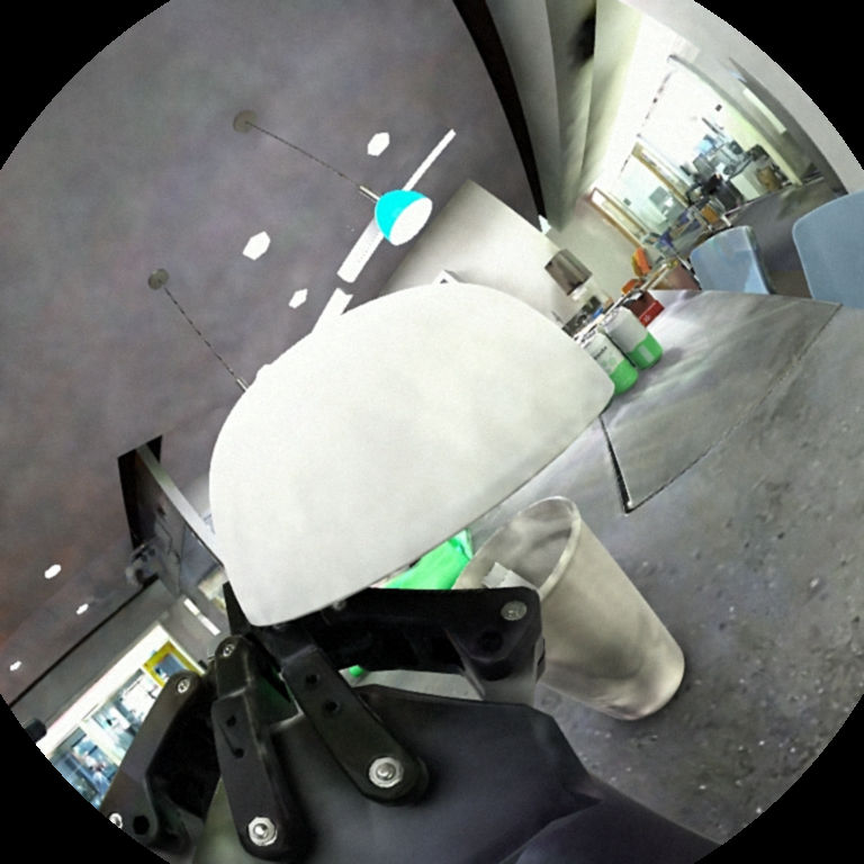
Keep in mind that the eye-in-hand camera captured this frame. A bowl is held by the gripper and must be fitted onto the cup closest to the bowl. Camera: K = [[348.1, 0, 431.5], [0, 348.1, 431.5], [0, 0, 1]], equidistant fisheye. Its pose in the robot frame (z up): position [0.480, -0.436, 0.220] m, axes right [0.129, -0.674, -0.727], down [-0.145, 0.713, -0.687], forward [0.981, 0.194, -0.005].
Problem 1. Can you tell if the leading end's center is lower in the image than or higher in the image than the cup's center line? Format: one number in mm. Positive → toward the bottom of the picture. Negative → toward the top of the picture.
0.9

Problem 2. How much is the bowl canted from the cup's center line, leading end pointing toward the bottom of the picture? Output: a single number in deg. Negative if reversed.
14

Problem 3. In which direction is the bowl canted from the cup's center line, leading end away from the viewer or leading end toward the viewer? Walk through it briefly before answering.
If it were straight, the bowl would be seen about 83° from end-on
It's seen about 84° from end-on
Its rear end leans 84 - 83 = 1° away from the viewer, so its leading end points toward the viewer
Final answer: toward

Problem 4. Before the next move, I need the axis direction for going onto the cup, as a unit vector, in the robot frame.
[0.00, 0.00, -1.00]

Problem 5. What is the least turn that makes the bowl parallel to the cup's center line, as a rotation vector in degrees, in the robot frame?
[-12, -6, 0]

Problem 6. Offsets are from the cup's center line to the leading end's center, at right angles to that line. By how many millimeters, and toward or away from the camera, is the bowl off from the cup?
18.3 mm toward the camera.

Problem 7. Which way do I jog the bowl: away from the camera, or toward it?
away

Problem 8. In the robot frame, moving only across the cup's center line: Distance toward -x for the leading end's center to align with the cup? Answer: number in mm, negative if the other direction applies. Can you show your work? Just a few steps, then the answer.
Move toward the bottom of the picture ≈ -0.9 mm, along [-0.33, 0.94, 0.00]
Move away from the viewer ≈ 18.3 mm, along [0.94, 0.33, 0.00]
x: -0.9 × -0.33 + 18.3 × 0.94 = 17.5 mm
Final answer: -17.5
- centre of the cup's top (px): [504, 563]
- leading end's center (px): [428, 498]
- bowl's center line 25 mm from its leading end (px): [396, 448]
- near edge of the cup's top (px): [539, 593]
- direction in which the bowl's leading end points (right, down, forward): [0.55, 0.83, -0.06]

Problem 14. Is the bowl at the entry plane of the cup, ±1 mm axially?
no
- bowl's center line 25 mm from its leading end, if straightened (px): [385, 457]
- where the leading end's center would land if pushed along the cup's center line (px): [515, 575]
